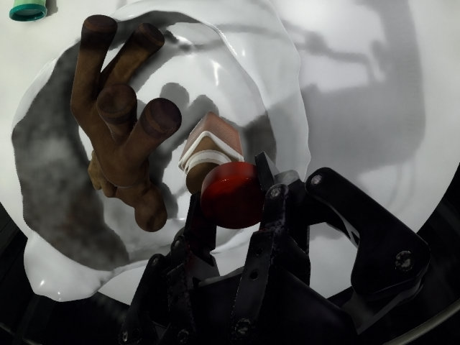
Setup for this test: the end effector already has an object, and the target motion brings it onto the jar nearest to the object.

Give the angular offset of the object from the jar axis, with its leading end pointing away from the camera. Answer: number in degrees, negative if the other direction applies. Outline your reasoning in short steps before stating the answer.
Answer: Leading end at (235, 190)
10 mm back along its center line: (236, 200)
If it were straight, that would be at (236, 199)
The difference has a component of 1.3 px farther from the camera
At about 1.32 px/mm, that's 1.3 / 1.32 = 1.0 mm
Its rear end leans asin(1.0 / 10) = 6° that way, so its leading end points closer to the camera
Answer: -6
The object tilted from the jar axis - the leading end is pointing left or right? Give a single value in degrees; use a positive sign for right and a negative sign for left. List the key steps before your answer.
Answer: Leading end at (235, 190)
10 mm back along its center line: (236, 200)
If it were straight, that would be at (236, 199)
The difference has a component of 0.0 px right
At about 1.64 px/mm, that's 0.0 / 1.64 = 0.0 mm
Its rear end leans asin(0.0 / 10) = 0° that way
Answer: 0
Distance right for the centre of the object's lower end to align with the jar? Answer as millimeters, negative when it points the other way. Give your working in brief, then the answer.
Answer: Leading end at (235, 190), jar at (208, 182)
Gap along the axis ≈ 14.3 mm
Pushed straight on, it lands at (235, 178)
Its miss has a component of 26.7 px right
Scale that way ≈ 1.43 px/mm
Offset = 26.7 / 1.43 = 18.7 mm
Answer: -18.7
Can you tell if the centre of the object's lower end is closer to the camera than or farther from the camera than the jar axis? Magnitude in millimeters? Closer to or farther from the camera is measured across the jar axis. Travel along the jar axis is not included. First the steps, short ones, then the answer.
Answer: Leading end at (235, 190), jar at (208, 182)
Gap along the axis ≈ 14.3 mm
Pushed straight on, it lands at (235, 178)
Its miss has a component of 4.8 px closer to the camera
Scale that way ≈ 1.21 px/mm
Offset = 4.8 / 1.21 = 4.0 mm
Answer: 4.0 mm closer
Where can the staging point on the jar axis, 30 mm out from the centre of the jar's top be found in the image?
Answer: (205, 209)
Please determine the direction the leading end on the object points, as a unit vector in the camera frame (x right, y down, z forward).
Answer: [-0.02, -0.57, 0.82]
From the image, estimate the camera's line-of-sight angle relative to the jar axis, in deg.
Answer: 32
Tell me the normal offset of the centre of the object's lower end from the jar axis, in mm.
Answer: 19.1
